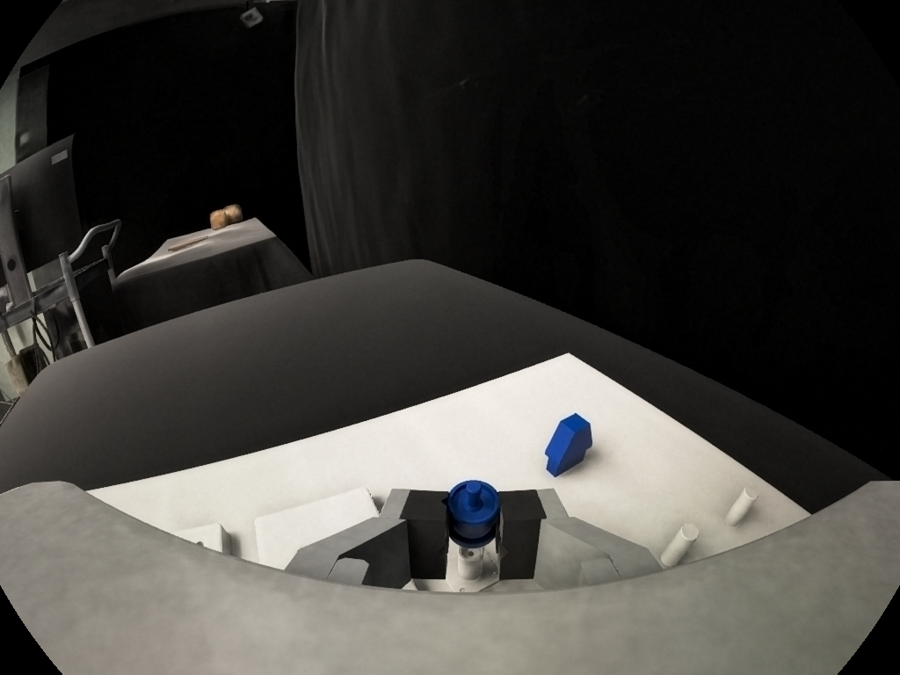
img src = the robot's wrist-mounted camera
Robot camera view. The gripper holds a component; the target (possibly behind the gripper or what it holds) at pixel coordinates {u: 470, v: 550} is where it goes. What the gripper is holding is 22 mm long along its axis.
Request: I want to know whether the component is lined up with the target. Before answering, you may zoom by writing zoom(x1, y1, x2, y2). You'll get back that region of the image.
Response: zoom(400, 450, 540, 590)
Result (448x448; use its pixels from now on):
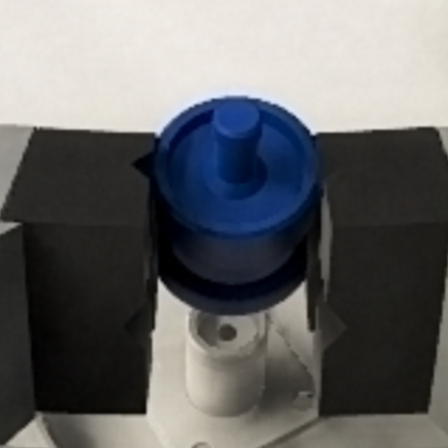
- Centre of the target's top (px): (227, 323)
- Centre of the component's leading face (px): (232, 244)
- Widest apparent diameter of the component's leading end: 166 px
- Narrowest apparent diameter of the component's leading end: 142 px
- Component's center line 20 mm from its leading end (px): (237, 127)
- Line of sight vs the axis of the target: 29°
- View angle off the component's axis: 26°
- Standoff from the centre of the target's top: 17.9 mm
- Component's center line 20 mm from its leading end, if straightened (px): (236, 102)
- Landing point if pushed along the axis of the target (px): (229, 337)
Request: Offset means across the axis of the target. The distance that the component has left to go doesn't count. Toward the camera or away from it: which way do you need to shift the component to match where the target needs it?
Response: Away
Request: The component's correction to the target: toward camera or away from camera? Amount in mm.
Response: Away from camera, 1.7 mm.
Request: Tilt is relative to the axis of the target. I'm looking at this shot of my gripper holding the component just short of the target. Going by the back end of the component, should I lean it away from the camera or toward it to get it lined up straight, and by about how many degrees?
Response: Away from the camera, 6°
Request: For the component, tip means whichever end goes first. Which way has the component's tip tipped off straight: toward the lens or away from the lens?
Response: Away from the lens, by 6°.
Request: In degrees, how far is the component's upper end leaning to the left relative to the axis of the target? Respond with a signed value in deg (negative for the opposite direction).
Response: 0
